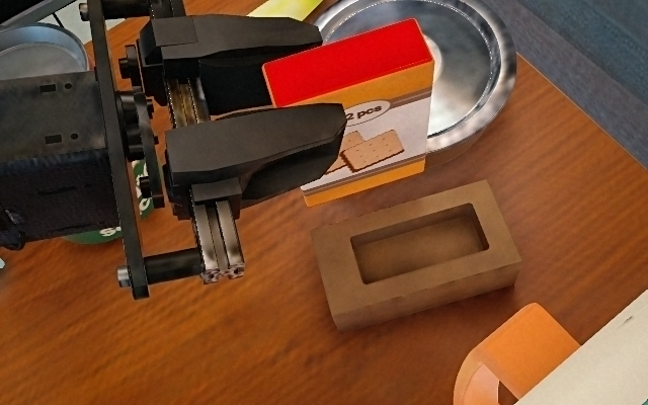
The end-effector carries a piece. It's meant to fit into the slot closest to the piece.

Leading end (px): (359, 171)
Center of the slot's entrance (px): (418, 242)
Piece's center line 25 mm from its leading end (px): (356, 141)
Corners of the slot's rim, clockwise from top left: (349, 237), (471, 201), (490, 248), (363, 285)
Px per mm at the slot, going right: 2.5
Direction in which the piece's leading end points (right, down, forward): [0.10, 0.39, 0.92]
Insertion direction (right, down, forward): [0.14, 0.44, 0.89]
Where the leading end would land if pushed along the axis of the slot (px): (363, 191)
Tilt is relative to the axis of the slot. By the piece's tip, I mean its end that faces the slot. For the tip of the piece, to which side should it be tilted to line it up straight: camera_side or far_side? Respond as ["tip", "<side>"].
["tip", "camera_side"]
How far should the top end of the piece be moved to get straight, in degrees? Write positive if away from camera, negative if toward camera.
+4°
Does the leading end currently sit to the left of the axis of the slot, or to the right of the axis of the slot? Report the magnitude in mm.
20 mm left
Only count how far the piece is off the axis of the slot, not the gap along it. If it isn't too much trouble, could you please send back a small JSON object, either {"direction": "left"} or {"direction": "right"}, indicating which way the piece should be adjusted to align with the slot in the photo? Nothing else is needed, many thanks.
{"direction": "right"}
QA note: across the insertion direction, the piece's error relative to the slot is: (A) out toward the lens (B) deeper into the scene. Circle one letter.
B
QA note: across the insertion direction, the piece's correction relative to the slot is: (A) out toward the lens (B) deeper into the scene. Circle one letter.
A
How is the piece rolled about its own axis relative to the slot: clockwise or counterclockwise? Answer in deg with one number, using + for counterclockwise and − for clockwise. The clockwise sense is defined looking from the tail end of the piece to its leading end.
2
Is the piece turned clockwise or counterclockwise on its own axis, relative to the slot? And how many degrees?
2° counterclockwise
